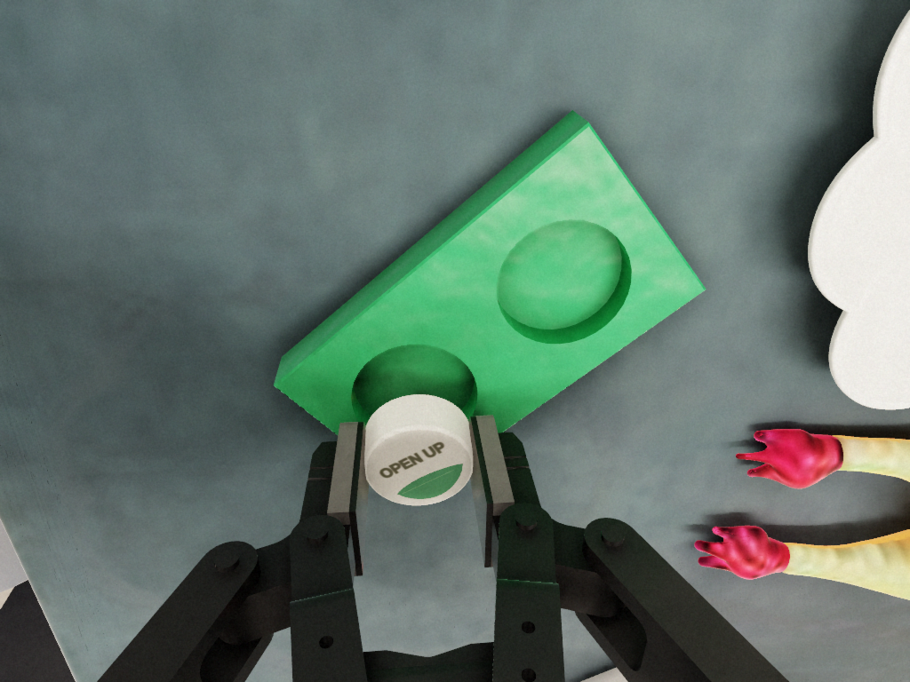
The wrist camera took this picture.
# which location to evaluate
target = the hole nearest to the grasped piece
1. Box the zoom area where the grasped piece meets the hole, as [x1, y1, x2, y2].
[280, 290, 560, 570]
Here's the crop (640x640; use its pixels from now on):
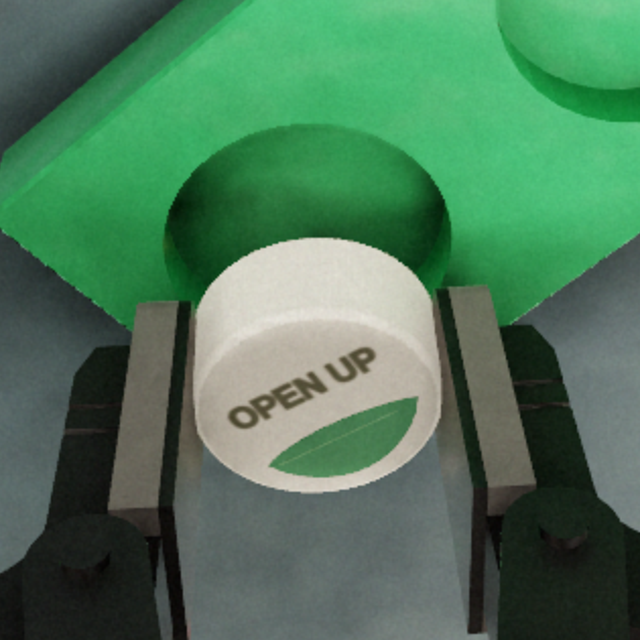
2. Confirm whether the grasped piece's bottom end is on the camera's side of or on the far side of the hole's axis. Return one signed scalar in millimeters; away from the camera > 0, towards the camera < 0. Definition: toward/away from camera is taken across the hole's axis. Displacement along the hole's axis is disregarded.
11
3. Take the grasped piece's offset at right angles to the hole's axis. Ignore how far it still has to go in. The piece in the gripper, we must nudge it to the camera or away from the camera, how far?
To the camera, 11 mm.
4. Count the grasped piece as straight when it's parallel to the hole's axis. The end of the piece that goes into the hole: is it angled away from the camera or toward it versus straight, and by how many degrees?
Toward the camera, 3°
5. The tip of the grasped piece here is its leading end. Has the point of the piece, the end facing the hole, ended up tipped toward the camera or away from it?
Toward the camera
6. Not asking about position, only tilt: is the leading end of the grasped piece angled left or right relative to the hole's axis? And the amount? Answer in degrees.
0°
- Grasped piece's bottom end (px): [315, 332]
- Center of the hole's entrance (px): [308, 247]
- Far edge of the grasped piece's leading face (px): [320, 418]
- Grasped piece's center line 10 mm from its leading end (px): [317, 386]
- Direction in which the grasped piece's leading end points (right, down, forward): [-0.08, -0.55, 0.83]
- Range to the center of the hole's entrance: 18.4 cm
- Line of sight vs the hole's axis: 36°
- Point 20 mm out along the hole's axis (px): [314, 348]
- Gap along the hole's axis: 3 mm
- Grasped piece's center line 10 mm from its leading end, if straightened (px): [318, 383]
